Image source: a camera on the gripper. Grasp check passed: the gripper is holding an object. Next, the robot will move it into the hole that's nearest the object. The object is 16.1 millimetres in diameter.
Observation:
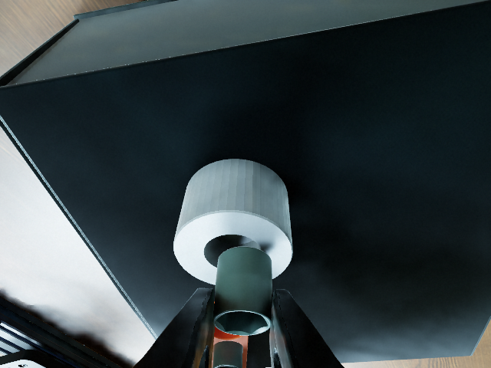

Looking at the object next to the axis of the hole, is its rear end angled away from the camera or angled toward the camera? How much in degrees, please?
5° away
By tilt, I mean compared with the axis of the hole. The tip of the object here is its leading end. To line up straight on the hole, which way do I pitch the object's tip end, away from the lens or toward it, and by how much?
Away from the lens, 5°
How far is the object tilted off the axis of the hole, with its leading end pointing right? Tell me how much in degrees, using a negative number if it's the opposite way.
0
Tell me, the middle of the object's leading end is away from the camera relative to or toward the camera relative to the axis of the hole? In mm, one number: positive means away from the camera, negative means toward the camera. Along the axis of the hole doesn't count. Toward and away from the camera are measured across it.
-2.4
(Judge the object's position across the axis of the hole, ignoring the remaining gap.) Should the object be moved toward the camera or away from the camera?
away from the camera
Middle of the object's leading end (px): (244, 260)
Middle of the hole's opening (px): (232, 253)
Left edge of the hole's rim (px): (203, 252)
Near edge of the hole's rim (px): (233, 234)
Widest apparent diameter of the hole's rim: 59 px
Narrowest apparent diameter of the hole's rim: 37 px
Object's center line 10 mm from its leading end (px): (243, 291)
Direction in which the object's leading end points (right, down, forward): [0.04, -0.71, 0.71]
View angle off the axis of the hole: 52°
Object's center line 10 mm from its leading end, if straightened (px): (243, 290)
